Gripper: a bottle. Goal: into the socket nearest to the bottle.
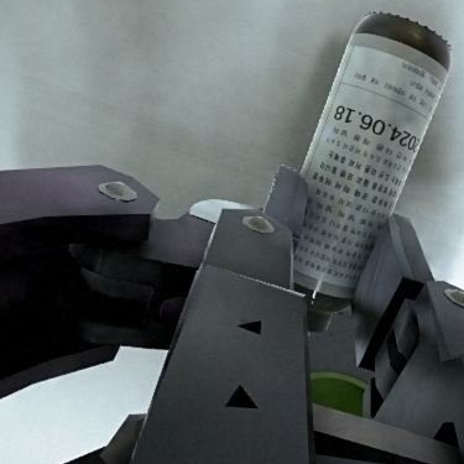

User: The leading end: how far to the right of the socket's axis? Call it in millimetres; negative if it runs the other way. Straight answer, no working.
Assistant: -17.3

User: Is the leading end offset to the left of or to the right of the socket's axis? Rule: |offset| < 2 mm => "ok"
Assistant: left

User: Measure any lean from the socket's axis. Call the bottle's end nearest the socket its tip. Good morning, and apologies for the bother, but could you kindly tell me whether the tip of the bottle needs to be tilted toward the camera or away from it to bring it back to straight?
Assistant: Away

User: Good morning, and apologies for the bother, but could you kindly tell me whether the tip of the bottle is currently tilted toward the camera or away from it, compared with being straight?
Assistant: Toward

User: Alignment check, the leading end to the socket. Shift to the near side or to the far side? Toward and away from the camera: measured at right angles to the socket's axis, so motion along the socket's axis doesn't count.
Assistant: near side

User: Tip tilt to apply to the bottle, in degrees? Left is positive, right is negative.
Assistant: -6°

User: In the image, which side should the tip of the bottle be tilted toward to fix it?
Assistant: Right

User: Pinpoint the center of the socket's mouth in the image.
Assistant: (341, 406)

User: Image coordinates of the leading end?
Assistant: (298, 316)

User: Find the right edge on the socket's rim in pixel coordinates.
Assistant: (386, 420)

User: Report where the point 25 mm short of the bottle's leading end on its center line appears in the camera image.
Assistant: (333, 225)

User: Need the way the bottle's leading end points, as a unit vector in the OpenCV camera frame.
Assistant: [-0.36, 0.91, 0.20]

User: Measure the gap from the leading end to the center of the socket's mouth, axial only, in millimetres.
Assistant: 21.2 mm

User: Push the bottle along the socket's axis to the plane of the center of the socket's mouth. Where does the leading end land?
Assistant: (280, 384)
